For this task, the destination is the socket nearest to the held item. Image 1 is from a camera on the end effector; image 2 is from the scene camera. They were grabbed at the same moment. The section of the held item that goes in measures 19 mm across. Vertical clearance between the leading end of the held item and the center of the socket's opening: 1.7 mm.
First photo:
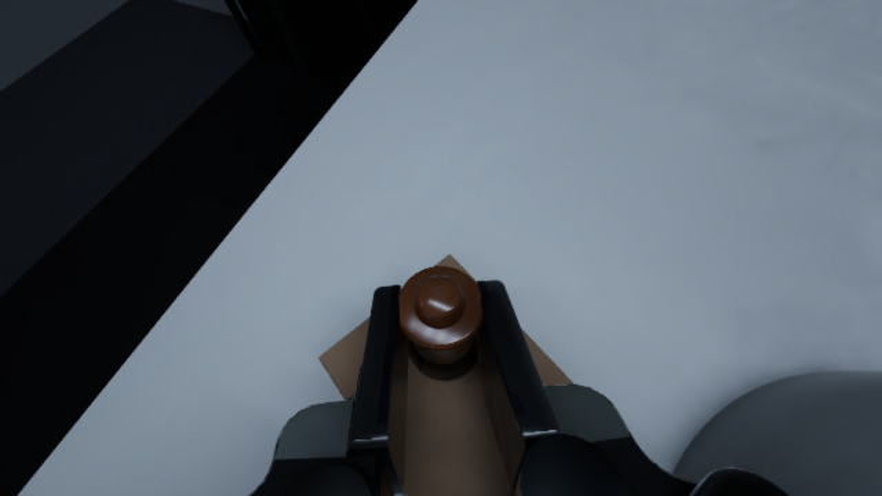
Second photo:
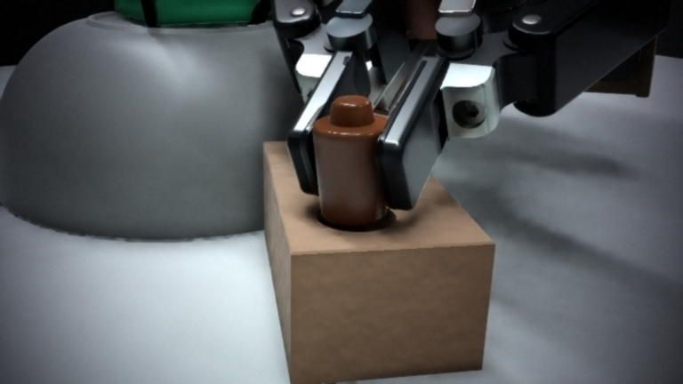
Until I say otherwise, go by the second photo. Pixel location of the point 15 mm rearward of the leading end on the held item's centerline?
(352, 157)
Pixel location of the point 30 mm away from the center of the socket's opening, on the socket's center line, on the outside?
(359, 103)
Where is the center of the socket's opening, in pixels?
(355, 216)
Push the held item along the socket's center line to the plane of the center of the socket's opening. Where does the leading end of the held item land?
(353, 218)
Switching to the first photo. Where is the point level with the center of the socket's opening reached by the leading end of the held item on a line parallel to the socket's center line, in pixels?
(443, 334)
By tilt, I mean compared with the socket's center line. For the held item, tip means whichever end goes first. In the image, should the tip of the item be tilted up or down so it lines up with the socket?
up
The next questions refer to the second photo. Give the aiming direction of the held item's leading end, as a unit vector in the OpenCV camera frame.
[0.03, 0.93, 0.37]
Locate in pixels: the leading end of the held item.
(353, 212)
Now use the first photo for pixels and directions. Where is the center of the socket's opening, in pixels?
(444, 341)
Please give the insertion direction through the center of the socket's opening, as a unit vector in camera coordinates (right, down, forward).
[0.06, 0.44, 0.90]
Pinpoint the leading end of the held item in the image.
(442, 333)
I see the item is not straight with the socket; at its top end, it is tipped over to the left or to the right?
It is tipped to the right.
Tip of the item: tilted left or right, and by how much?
Left by 2°
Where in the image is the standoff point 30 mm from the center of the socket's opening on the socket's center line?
(437, 313)
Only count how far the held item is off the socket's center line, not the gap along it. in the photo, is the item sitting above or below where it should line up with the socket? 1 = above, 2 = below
1
